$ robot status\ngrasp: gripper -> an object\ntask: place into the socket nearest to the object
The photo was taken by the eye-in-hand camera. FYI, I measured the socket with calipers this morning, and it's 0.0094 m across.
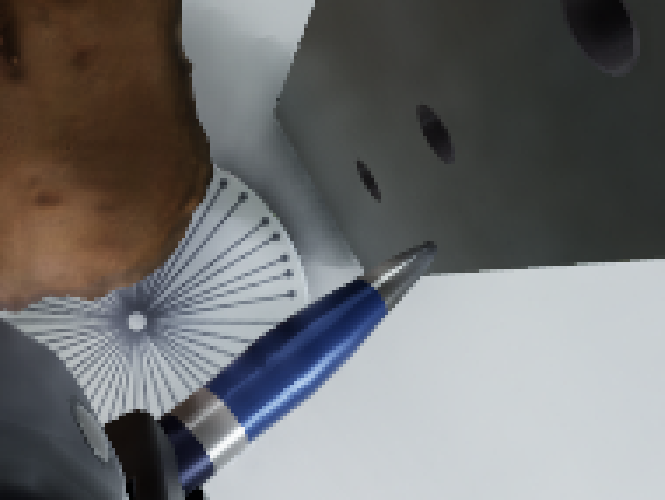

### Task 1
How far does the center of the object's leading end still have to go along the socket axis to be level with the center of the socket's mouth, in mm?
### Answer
9.3 mm
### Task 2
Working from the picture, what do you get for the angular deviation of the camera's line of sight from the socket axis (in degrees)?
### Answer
72 degrees
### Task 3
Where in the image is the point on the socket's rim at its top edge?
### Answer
(421, 108)
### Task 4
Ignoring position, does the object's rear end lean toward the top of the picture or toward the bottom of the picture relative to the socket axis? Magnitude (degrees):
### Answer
down, 7 degrees
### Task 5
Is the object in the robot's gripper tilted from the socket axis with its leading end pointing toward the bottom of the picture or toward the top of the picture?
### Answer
up
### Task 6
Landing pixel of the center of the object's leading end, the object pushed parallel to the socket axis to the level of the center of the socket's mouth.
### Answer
(483, 218)
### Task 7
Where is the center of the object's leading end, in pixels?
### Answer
(432, 247)
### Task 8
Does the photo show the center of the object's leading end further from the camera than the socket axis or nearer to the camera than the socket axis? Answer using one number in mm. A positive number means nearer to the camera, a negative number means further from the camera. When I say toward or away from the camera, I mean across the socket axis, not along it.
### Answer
-0.7
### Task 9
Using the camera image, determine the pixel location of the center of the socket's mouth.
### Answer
(435, 134)
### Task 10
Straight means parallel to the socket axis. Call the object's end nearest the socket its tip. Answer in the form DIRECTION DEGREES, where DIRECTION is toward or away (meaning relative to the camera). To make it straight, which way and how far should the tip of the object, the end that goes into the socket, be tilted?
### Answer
toward 21
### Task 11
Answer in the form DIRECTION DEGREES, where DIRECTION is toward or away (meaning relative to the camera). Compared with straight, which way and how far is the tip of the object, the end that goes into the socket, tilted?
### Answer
away 21
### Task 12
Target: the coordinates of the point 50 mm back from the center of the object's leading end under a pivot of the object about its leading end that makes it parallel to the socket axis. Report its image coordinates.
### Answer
(161, 403)
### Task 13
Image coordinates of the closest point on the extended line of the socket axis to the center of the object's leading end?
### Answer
(385, 163)
